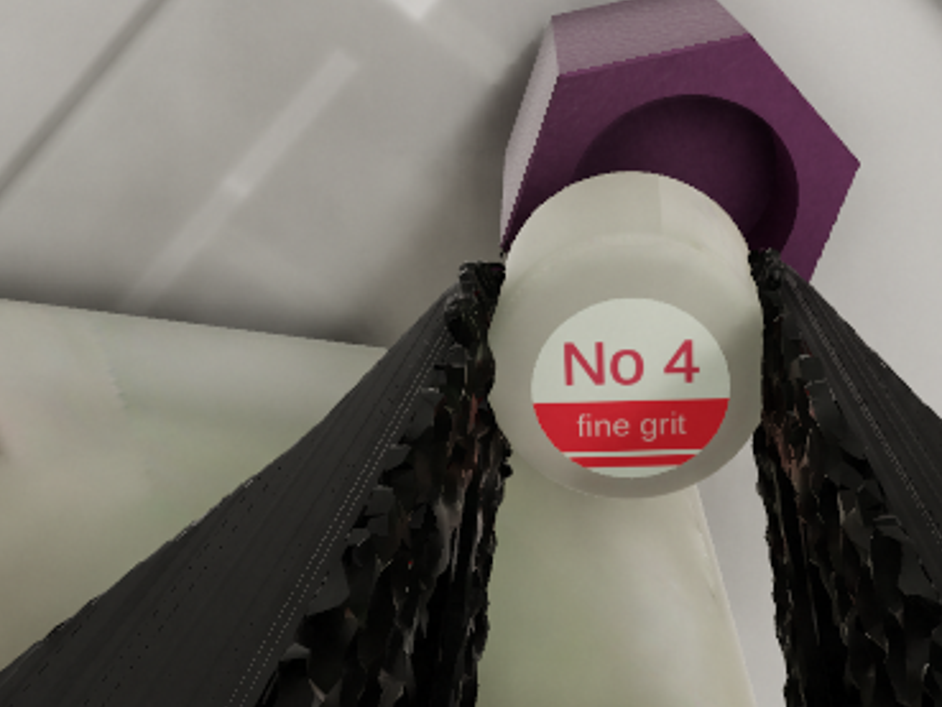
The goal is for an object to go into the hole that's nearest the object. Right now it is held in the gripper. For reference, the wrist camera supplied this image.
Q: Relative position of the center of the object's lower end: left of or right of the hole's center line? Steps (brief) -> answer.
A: Leading end at [629, 290], hole at [684, 206]
Gap along the axis ≈ 14.1 mm
Pushed straight in, it lands at [617, 234]
Its miss has a component of 72.3 px left
Scale that way ≈ 7.33 px/mm
Offset = 72.3 / 7.33 = 9.9 mm
Final answer: Left
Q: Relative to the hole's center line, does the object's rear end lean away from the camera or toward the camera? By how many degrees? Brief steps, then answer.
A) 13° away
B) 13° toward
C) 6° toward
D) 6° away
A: Leading end at [629, 290]
10 mm back along its center line: [629, 334]
If it were straight, that would be at [640, 340]
The difference has a component of 7.8 px toward the camera
At about 7.91 px/mm, that's 7.8 / 7.91 = 1.0 mm
Its rear end leans asin(1.0 / 10) = 6° that way, so its leading end points away from the camera
Final answer: C
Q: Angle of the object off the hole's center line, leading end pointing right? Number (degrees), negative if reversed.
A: 6
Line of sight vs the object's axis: 28°
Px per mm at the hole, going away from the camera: 6.6
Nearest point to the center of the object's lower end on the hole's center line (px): [705, 258]
